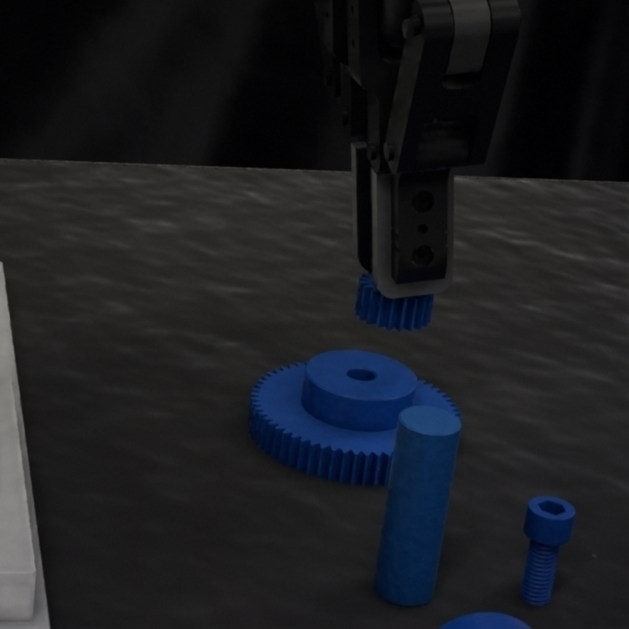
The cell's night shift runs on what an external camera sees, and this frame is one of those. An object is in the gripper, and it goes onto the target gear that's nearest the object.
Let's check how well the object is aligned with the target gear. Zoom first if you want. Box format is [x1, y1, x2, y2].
[280, 200, 590, 510]
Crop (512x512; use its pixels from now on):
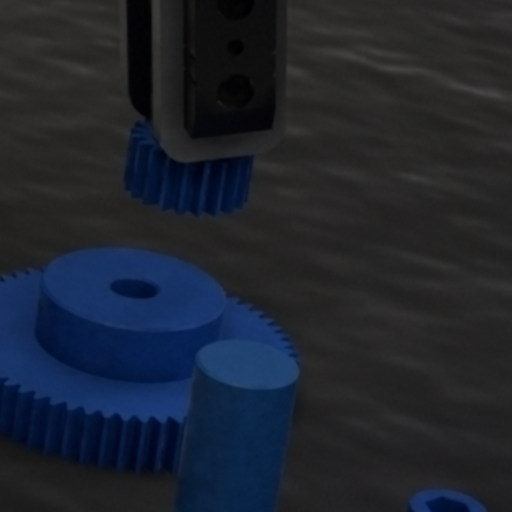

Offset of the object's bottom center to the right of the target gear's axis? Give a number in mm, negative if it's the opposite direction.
6

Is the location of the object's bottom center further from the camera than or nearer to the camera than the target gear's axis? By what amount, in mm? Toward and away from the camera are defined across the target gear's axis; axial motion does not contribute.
5 mm further

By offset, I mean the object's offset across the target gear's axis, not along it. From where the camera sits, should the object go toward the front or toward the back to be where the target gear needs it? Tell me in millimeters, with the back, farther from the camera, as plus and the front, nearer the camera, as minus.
-5 mm

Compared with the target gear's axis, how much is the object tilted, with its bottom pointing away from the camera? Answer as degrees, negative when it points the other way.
-1
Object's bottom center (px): (185,191)
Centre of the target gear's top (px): (134,286)
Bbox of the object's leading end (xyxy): [123, 167, 246, 217]
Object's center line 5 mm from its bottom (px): (189,165)
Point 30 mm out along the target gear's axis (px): (156,129)
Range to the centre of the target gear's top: 60.0 cm
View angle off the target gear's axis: 65°
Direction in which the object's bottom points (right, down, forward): [-0.12, 0.92, 0.38]
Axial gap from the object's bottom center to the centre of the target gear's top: 17 mm
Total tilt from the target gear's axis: 1°
